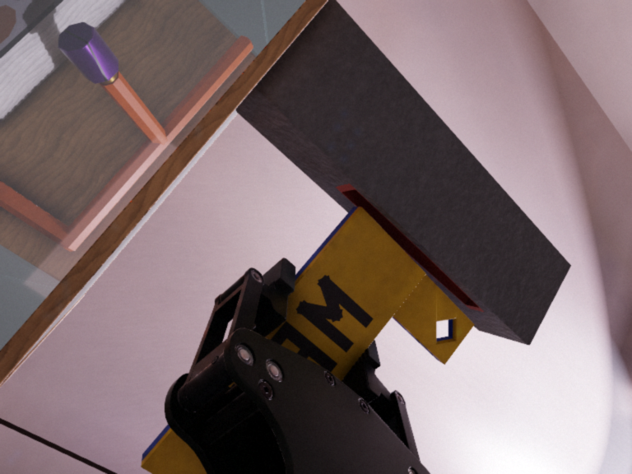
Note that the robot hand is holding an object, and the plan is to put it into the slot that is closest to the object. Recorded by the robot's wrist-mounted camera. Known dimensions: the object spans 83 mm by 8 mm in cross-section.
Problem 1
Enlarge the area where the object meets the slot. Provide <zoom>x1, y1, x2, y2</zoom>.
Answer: <zoom>260, 174, 560, 474</zoom>
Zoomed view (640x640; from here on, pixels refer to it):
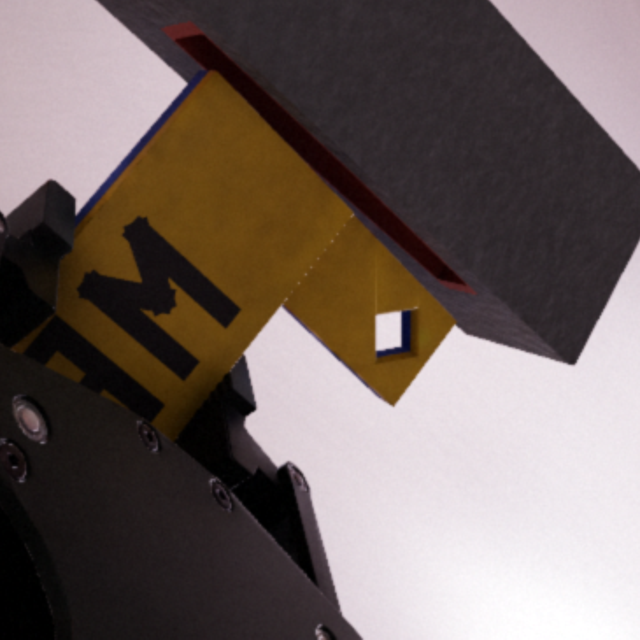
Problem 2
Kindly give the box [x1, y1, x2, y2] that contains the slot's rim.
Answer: [174, 35, 464, 282]
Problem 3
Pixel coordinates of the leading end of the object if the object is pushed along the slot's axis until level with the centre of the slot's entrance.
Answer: (350, 181)
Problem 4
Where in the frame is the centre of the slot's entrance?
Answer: (330, 168)
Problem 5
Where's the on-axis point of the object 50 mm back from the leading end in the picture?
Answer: (187, 390)
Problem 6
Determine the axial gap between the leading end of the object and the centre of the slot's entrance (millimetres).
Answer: 6 mm
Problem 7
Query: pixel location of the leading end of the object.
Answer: (337, 202)
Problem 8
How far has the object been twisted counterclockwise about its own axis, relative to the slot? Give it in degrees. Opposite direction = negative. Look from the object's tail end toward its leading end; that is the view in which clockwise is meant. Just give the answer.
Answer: 0
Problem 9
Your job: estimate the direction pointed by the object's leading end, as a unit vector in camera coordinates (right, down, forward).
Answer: [0.64, -0.75, 0.15]
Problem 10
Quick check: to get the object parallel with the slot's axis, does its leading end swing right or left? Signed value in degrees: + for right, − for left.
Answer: -6
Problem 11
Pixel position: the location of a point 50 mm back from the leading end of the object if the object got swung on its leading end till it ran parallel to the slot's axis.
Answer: (209, 406)
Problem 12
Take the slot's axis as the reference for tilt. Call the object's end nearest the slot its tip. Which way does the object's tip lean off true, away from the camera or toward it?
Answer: Toward
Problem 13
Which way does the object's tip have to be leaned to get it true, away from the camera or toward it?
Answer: Away
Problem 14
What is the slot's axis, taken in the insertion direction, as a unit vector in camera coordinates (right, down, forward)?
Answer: [0.57, -0.79, 0.23]
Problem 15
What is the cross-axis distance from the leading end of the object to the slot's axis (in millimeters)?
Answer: 5 mm
